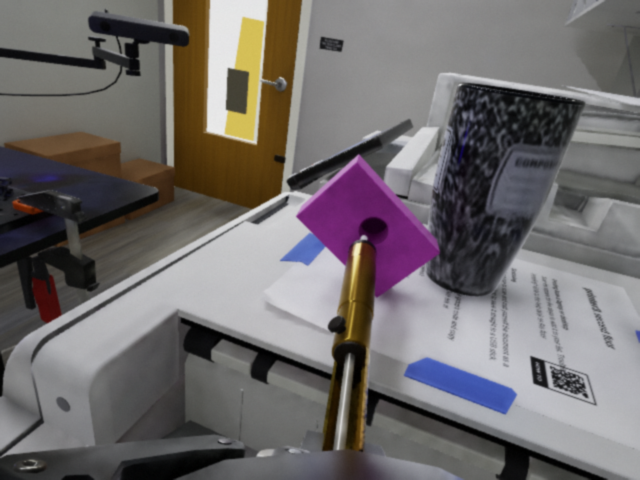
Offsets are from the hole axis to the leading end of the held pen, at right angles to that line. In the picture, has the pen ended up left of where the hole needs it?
Yes

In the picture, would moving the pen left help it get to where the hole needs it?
No

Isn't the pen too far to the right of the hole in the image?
No

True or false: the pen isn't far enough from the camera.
False

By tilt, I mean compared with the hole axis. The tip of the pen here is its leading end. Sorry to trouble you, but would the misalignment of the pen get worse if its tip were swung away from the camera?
No

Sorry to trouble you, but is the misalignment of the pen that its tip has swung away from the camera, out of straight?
No

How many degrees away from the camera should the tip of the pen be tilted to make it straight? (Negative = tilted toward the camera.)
3°
